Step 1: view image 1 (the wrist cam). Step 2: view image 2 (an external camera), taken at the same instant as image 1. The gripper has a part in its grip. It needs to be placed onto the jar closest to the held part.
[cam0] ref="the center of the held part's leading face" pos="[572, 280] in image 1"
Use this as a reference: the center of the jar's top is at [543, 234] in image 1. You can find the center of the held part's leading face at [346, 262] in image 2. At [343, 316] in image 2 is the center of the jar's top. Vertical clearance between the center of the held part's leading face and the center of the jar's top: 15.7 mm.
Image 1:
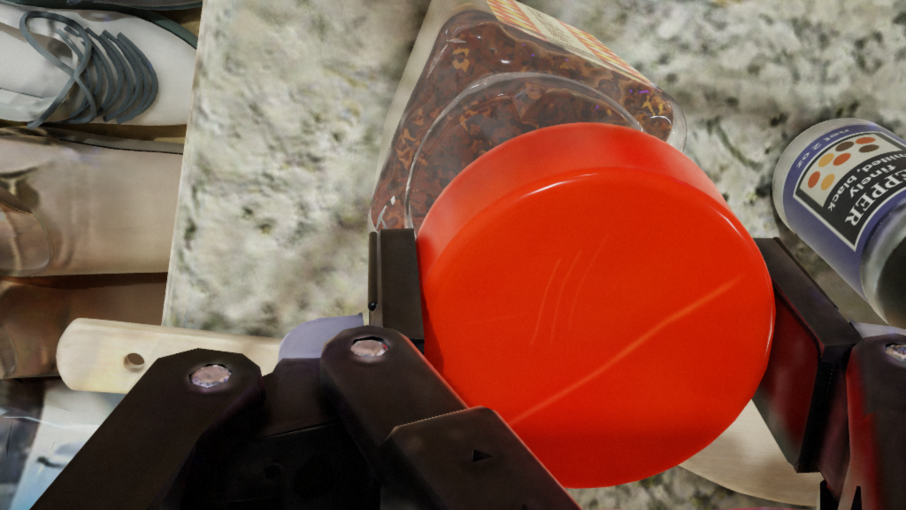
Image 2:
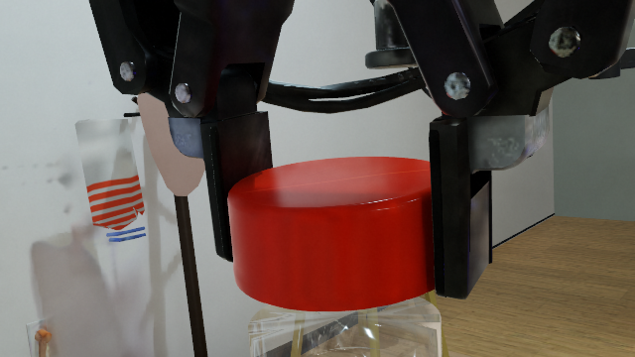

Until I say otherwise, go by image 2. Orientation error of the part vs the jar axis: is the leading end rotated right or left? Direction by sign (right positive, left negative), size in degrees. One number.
1
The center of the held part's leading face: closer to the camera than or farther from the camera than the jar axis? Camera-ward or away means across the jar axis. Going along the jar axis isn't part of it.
Closer
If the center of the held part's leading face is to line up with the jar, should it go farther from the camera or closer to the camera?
Farther
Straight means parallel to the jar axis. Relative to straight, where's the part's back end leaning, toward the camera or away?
It's leaning toward the camera.
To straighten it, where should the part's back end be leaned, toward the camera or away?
It should be leaned away from the camera.
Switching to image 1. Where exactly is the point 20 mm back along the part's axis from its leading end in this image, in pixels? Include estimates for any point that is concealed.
[593, 339]
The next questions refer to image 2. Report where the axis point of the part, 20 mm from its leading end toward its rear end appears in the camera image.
[340, 185]
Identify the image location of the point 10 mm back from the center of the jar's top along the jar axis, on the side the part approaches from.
[340, 279]
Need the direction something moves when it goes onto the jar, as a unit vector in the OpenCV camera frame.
[0.07, 0.99, 0.13]
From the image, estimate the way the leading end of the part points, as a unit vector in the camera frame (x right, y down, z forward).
[0.09, 0.97, 0.22]
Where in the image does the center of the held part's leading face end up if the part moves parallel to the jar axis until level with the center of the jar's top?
[350, 322]
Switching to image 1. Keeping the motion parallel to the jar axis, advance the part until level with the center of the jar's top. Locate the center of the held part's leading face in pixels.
[561, 249]
